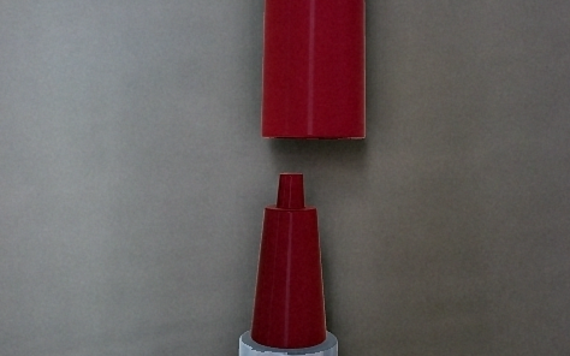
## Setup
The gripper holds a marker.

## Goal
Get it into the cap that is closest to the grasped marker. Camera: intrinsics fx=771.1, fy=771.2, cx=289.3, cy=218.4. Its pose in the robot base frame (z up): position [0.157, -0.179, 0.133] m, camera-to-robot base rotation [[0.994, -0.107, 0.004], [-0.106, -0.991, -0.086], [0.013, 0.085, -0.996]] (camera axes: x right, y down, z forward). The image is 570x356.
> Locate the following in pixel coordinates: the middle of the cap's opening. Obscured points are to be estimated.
x=313, y=138
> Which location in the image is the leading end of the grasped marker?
x=291, y=173
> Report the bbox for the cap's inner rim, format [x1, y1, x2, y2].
[268, 137, 357, 138]
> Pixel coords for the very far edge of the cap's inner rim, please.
x=312, y=138
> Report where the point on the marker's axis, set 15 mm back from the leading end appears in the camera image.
x=289, y=271
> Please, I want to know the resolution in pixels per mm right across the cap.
6.2
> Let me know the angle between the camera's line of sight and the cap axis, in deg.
89
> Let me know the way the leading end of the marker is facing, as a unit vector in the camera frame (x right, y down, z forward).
[0.02, -0.99, -0.15]
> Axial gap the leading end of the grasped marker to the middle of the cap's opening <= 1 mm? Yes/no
no
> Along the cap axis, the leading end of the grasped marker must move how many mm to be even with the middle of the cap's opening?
5.5 mm
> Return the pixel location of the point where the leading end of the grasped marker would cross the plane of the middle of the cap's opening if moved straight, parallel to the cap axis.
x=291, y=136
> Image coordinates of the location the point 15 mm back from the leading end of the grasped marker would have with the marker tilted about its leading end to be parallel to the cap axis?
x=290, y=272
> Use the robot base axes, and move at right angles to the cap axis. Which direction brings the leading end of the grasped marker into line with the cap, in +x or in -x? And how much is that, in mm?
3.5 mm +x
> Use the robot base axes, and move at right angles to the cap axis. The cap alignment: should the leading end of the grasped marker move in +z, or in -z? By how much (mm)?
Can't tell exactly from this view: probably between 12.0 mm -z and 5.0 mm +z. A closer look or another angle would help.
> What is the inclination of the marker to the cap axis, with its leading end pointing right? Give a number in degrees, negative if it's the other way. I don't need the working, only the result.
1
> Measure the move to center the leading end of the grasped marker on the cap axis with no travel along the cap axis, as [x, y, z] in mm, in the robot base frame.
[3.5, -0.4, -7.5]
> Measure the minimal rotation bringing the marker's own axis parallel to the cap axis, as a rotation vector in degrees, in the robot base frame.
[-3, 0, 0]
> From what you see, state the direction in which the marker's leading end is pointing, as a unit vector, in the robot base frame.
[0.12, 0.99, 0.06]
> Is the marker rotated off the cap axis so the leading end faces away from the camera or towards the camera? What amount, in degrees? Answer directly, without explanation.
3° towards
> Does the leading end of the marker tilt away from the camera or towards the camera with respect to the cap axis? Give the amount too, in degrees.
3° towards
